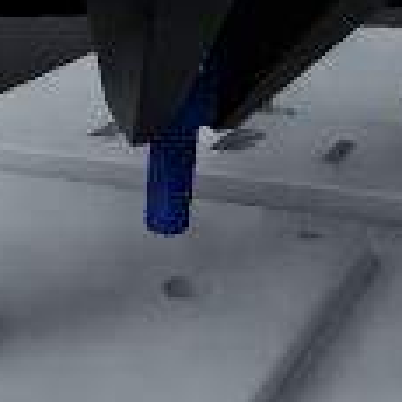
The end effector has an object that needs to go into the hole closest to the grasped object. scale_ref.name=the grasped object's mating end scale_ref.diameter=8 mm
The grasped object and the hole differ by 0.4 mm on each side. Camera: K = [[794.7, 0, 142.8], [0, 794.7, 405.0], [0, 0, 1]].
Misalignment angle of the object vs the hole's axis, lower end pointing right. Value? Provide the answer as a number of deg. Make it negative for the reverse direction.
-6.5

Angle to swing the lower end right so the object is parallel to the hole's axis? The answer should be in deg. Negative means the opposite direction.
6.5

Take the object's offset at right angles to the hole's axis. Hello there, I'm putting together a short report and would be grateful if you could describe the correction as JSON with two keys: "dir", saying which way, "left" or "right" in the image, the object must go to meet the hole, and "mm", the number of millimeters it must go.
{"dir": "right", "mm": 3.5}

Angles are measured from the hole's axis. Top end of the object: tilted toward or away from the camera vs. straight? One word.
toward

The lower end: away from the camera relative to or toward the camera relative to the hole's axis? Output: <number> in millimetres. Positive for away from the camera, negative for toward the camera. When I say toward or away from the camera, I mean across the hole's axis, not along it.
5.2

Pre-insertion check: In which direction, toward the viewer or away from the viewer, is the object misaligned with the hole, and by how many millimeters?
Away from the viewer, 5.2 mm
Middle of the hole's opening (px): (188, 286)
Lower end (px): (166, 223)
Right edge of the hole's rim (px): (212, 285)
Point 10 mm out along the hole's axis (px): (186, 235)
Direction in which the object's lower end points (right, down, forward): [-0.06, 0.73, 0.68]
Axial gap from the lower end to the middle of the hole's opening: 10.0 mm
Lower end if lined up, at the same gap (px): (186, 235)
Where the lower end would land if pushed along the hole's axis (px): (168, 274)
